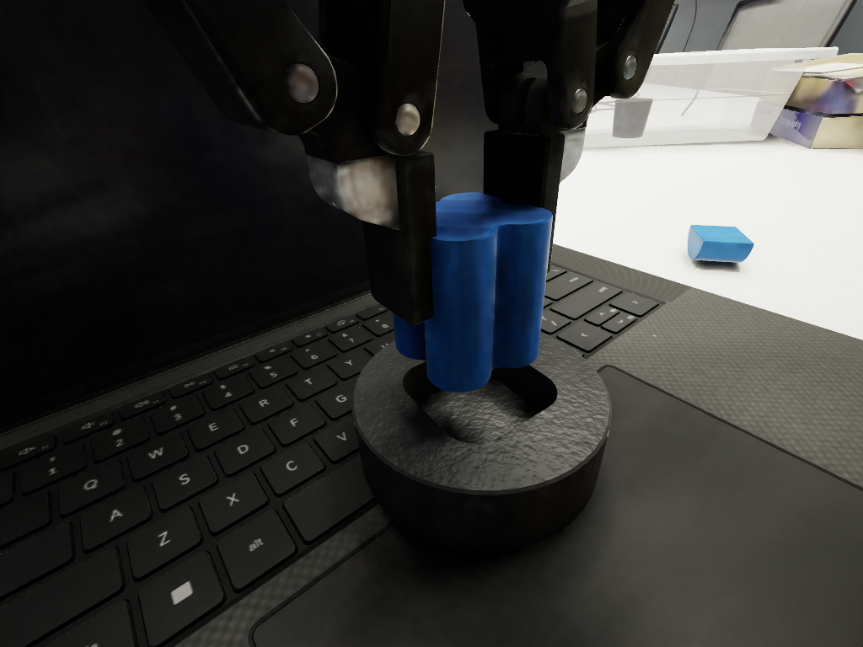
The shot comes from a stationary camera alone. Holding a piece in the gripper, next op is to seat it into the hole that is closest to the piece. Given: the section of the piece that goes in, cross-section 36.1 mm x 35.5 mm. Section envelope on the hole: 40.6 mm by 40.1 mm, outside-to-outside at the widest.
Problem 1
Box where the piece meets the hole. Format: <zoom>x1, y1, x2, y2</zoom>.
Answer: <zoom>200, 150, 630, 580</zoom>
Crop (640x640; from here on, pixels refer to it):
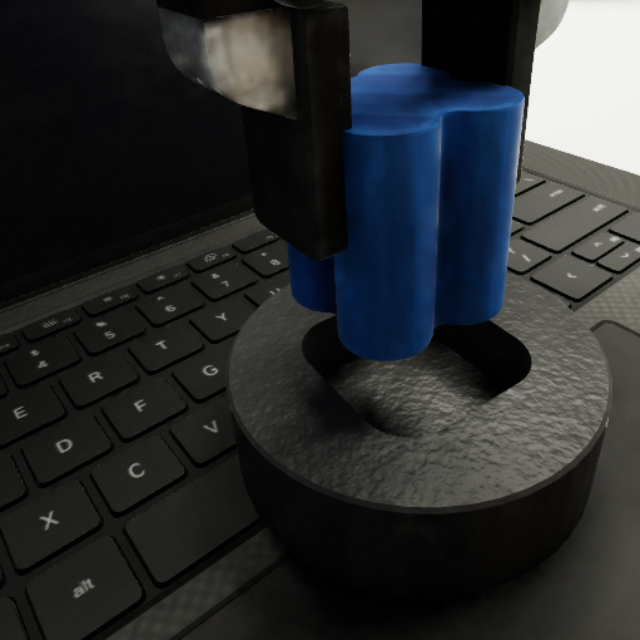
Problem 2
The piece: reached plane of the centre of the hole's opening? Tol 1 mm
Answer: No
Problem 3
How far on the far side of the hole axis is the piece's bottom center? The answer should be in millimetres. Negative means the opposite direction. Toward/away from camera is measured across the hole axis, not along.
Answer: 1.3
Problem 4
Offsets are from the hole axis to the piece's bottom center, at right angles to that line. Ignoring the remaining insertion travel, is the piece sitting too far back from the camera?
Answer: Yes.
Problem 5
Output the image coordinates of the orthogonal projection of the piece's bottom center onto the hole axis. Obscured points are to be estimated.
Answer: (414, 298)
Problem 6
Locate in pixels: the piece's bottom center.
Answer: (394, 294)
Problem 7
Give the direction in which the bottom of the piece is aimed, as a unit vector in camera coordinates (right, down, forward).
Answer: [0.04, 0.86, 0.50]
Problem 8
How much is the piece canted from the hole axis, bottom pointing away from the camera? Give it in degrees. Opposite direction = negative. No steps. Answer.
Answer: -1
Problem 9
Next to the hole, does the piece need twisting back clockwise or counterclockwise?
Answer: counterclockwise
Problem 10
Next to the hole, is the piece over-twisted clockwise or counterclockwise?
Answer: clockwise
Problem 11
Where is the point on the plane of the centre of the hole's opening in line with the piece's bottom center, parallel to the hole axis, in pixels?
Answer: (394, 345)
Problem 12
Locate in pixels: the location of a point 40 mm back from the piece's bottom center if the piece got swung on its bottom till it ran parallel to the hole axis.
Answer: (394, 100)
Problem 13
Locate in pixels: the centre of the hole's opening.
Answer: (413, 349)
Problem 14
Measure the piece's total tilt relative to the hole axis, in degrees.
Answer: 1 degree
